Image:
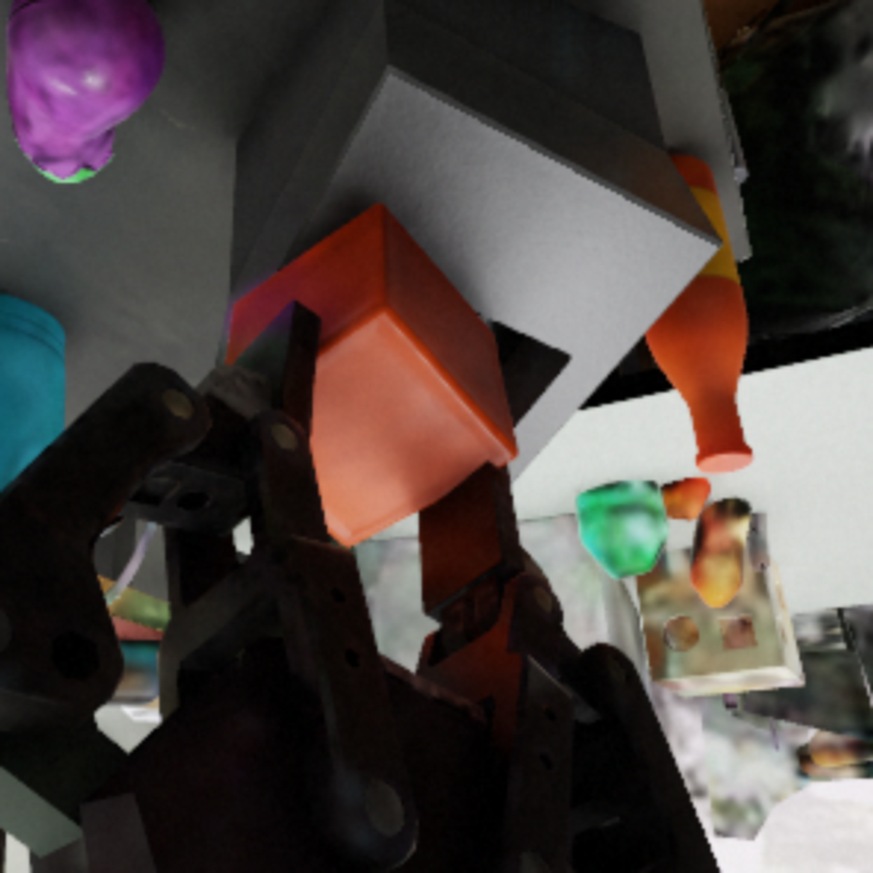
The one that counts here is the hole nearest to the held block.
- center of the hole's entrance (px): (444, 386)
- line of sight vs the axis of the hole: 38°
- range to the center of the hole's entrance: 23.6 cm
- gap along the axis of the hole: 0.7 mm
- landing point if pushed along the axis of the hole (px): (364, 317)
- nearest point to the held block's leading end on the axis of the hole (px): (444, 388)

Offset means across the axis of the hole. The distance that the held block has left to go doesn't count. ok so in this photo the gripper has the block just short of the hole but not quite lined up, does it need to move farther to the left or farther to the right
farther to the right

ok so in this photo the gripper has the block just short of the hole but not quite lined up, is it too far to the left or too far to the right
too far to the left

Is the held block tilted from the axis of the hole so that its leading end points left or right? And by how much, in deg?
right, 1°

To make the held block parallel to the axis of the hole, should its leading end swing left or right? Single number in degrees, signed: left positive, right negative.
1

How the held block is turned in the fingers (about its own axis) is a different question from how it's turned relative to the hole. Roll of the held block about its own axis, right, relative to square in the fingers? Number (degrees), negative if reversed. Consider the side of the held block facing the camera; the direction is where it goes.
12

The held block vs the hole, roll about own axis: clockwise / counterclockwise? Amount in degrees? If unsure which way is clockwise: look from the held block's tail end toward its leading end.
clockwise, 24°

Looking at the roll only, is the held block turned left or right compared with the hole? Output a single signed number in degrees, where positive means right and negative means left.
24

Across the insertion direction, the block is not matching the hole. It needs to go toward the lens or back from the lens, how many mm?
Back from the lens, 23.2 mm.

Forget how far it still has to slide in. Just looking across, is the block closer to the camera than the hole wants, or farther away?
closer
